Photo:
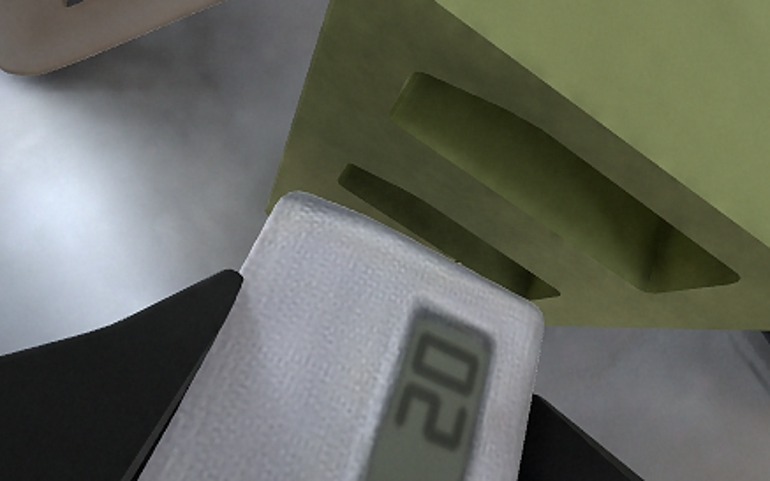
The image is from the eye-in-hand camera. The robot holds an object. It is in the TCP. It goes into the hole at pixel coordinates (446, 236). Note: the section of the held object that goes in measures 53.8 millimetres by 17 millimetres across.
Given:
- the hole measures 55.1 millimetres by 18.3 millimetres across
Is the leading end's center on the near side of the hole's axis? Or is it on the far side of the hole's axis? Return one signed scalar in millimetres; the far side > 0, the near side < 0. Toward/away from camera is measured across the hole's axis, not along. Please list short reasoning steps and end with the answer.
Leading end at (415, 256), hole at (446, 236)
Gap along the axis ≈ 11.3 mm
Pushed straight in, it lands at (440, 207)
Its miss has a component of 23.6 px to the near side
Scale that way ≈ 1.89 px/mm
Offset = 23.6 / 1.89 = 12.5 mm
Final answer: -12.5

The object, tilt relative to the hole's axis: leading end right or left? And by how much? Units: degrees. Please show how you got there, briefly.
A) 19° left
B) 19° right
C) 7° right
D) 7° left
Leading end at (415, 256)
30 mm back along its center line: (356, 427)
If it were straight, that would be at (334, 415)
The difference has a component of 25.0 px right
At about 6.41 px/mm, that's 25.0 / 6.41 = 3.9 mm
Its back end leans asin(3.9 / 30) = 7° that way, so its leading end points left
Final answer: D

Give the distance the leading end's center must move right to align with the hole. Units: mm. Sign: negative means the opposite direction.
3.9

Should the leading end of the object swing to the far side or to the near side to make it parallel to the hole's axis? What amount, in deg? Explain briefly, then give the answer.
If it were straight, the object would be seen about 72° from end-on
It's seen about 69° from end-on
Its back end leans 72 - 69 = 3° to the near side, so its leading end points to the far side
Final answer: Near side, 3°

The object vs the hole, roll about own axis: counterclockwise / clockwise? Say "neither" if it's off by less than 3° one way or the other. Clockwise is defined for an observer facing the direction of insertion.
neither

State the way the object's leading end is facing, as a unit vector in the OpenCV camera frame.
[0.34, -0.83, 0.45]
